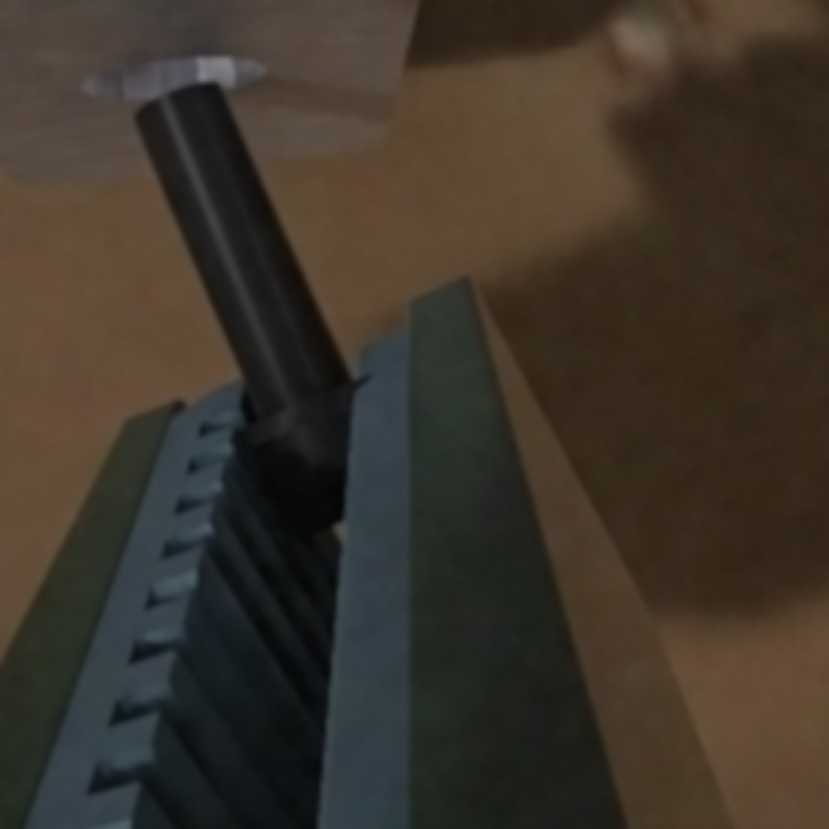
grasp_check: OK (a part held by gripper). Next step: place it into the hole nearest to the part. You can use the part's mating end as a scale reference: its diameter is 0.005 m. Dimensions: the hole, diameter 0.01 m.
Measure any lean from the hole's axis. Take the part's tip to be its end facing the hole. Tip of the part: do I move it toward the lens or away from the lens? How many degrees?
Toward the lens, 4.2°
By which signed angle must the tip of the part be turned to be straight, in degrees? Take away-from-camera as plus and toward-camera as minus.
-4.2°
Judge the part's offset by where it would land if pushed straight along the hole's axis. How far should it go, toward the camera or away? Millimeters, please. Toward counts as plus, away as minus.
-2.0 mm
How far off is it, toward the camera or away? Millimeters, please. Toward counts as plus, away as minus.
+2.0 mm
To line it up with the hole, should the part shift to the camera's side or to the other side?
the other side
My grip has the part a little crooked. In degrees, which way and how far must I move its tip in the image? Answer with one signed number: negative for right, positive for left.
-16.0°
